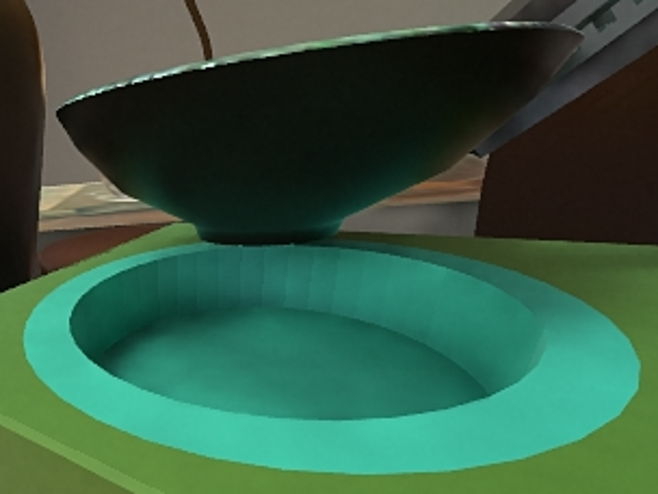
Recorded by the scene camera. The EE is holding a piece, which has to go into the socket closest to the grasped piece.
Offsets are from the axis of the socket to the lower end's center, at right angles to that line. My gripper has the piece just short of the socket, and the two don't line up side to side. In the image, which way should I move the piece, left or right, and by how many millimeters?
Right, 1.8 mm
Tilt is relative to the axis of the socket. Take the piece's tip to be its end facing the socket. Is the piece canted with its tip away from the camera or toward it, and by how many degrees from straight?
Tip toward the camera, 3°
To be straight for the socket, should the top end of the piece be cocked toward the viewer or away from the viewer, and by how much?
Toward the viewer, 3°
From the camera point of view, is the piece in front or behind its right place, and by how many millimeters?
Behind, 24.4 mm
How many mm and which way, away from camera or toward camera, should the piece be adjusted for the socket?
24.4 mm toward the camera.
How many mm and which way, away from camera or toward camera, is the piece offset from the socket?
24.4 mm away from the camera.
